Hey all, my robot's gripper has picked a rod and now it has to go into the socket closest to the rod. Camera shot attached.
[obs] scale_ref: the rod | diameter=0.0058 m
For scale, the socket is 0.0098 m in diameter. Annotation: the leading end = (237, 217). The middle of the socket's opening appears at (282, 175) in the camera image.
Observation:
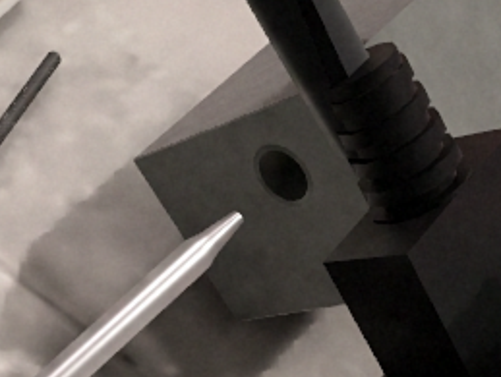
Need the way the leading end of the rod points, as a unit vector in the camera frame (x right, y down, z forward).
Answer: [0.70, -0.66, 0.27]
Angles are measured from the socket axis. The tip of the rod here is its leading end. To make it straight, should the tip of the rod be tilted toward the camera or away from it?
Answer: The tip should be tilted 8° away from the camera.
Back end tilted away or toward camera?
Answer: away
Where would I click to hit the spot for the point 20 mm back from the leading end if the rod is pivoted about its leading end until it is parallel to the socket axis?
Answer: (160, 289)
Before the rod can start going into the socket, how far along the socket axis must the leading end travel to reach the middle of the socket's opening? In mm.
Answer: 12.4 mm
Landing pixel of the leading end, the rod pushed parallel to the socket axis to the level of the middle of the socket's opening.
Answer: (282, 174)
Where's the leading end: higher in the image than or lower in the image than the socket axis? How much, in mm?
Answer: 0.2 mm higher
